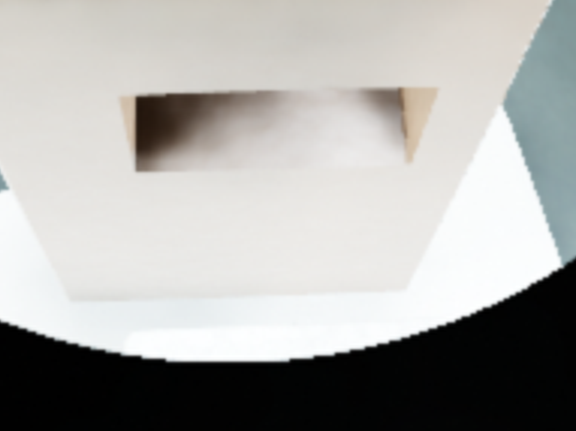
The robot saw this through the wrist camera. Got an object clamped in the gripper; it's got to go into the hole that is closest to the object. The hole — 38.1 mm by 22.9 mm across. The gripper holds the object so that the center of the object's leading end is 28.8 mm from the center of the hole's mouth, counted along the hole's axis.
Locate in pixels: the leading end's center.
(292, 346)
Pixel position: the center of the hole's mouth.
(276, 132)
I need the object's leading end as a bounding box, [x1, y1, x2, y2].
[123, 313, 463, 372]
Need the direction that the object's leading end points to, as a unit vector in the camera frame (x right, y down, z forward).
[-0.05, -0.94, 0.34]
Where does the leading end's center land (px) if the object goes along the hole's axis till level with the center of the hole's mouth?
(279, 120)
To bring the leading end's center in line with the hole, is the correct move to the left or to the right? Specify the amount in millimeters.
left, 0.5 mm
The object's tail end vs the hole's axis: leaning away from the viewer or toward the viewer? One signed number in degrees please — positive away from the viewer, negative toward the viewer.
1
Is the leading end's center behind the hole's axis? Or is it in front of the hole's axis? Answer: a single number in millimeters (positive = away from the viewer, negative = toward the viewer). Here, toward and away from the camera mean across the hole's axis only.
-3.4
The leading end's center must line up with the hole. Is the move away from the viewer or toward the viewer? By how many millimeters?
away, 3.4 mm
